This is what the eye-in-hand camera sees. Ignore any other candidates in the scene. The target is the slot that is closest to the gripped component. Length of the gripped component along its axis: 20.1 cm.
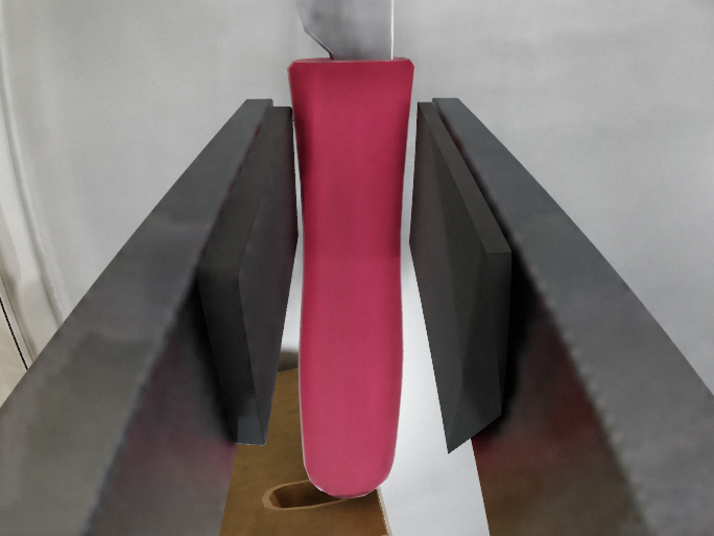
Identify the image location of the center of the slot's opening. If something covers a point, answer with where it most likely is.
[310, 493]
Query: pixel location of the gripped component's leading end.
[348, 490]
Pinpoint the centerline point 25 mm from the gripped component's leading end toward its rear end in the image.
[350, 430]
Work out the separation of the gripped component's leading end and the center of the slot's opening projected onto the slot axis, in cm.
0.35
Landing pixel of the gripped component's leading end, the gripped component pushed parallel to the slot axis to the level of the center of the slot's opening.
[351, 499]
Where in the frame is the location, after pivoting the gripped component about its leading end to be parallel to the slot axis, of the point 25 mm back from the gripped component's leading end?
[322, 419]
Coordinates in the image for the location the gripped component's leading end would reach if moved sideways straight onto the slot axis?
[306, 484]
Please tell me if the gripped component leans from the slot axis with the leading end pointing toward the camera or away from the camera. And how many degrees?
13° away
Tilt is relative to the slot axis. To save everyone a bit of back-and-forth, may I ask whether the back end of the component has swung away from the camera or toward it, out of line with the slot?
Toward
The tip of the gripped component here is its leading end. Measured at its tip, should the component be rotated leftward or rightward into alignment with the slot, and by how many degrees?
Rightward, 10°
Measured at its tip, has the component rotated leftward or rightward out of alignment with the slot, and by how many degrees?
Leftward, 10°
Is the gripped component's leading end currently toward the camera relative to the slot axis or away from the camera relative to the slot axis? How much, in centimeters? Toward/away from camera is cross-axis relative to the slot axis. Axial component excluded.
0.72 cm toward
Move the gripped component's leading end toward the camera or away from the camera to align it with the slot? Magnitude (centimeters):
0.72 cm away
